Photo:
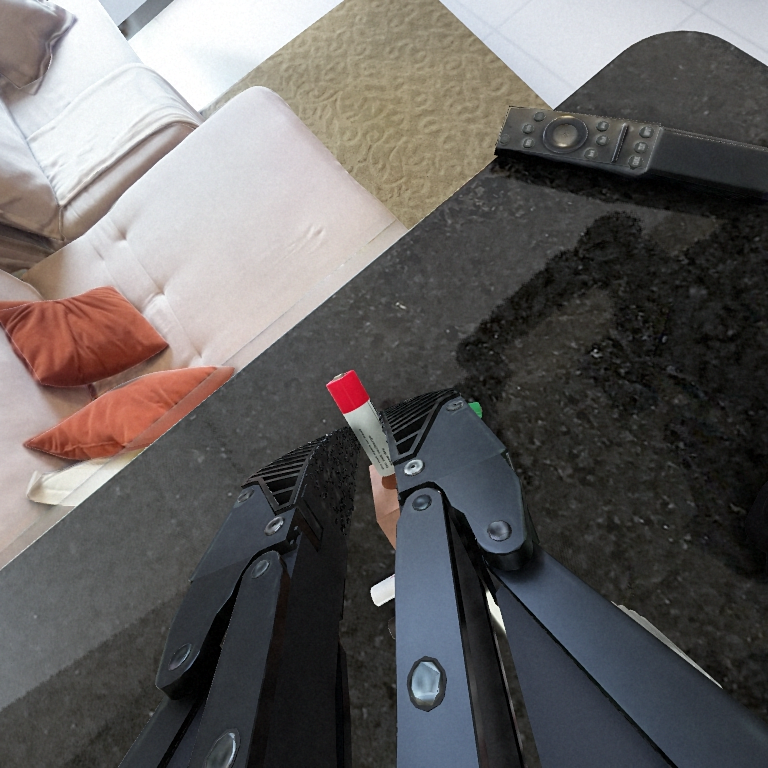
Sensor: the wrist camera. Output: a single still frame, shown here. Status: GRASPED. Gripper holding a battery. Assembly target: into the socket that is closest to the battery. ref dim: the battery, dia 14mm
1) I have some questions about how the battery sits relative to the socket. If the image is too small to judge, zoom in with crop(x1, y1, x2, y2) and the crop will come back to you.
crop(320, 350, 460, 490)
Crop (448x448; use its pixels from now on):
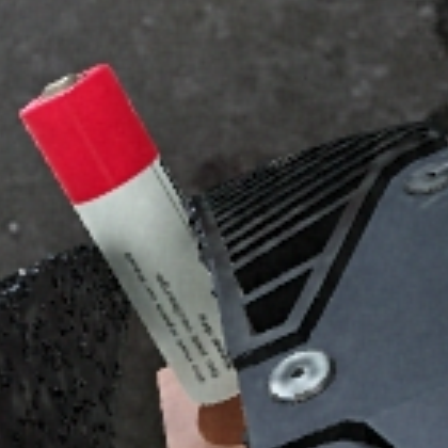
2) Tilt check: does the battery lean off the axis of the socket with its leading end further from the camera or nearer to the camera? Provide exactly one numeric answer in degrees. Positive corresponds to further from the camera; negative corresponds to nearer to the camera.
-6
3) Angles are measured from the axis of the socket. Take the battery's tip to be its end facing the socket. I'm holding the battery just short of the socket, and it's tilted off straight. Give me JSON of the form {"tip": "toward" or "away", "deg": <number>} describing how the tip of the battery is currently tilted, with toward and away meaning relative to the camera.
{"tip": "toward", "deg": 6}
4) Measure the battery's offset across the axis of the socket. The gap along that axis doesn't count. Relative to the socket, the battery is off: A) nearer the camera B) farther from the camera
B
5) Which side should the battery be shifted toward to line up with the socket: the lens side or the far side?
the lens side
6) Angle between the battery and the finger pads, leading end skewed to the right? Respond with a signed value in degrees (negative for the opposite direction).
4
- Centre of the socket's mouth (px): [255, 396]
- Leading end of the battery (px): [230, 374]
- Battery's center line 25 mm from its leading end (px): [148, 233]
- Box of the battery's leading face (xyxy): [188, 344, 272, 406]
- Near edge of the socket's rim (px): [276, 431]
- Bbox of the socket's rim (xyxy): [196, 351, 316, 446]
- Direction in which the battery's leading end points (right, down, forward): [0.48, 0.86, 0.18]
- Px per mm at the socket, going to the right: 6.8
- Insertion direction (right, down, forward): [0.45, 0.85, 0.28]
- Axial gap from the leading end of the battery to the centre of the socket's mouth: 4.3 mm
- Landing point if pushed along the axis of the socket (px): [243, 396]
